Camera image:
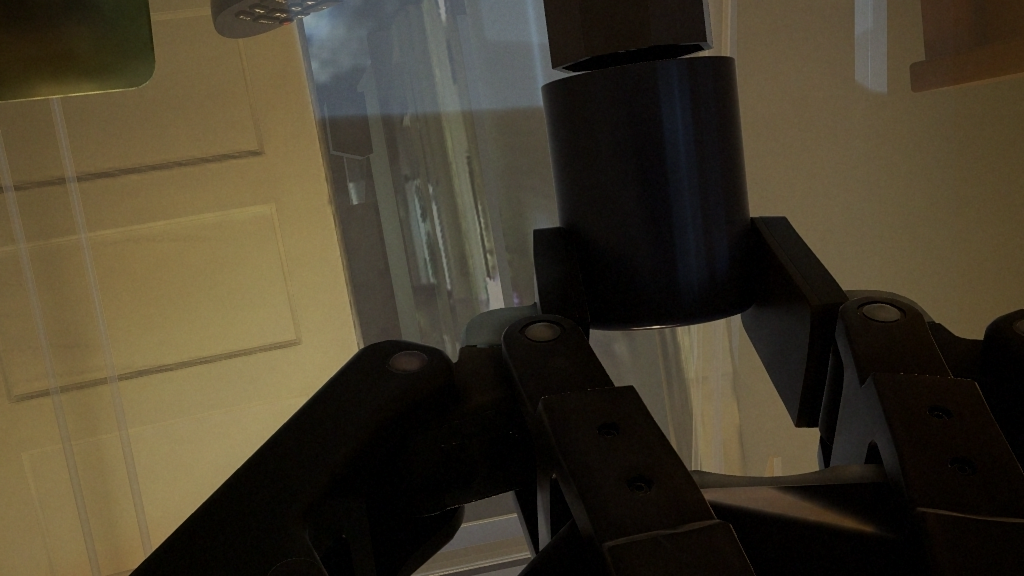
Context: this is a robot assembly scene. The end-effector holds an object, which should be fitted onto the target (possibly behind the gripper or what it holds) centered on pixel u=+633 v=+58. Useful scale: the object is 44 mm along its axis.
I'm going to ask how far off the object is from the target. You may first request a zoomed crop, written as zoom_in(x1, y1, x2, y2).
zoom_in(410, 0, 810, 400)
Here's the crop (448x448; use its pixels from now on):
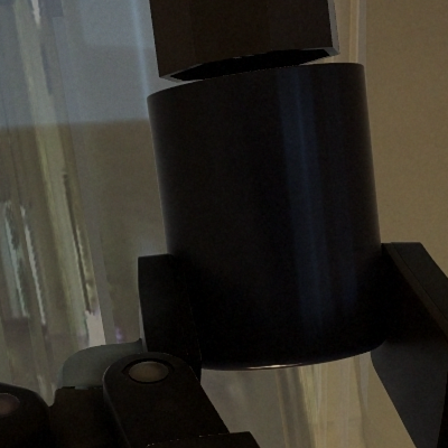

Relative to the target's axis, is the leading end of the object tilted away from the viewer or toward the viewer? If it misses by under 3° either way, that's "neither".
neither

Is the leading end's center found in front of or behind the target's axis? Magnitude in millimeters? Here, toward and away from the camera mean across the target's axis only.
behind, 2 mm

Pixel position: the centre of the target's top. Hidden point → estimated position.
(250, 66)

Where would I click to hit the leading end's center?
(253, 82)

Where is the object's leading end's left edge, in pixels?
(146, 98)

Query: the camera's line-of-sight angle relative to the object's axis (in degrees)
84.5°

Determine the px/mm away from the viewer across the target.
0.7

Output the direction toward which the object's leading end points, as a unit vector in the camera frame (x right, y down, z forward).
[-0.13, -0.99, -0.11]

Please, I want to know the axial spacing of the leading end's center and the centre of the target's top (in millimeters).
2 mm

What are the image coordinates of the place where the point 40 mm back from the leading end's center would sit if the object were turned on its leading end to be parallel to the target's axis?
(283, 328)

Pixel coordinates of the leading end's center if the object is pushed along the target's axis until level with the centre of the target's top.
(251, 67)

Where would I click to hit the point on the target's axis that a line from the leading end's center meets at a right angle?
(252, 81)
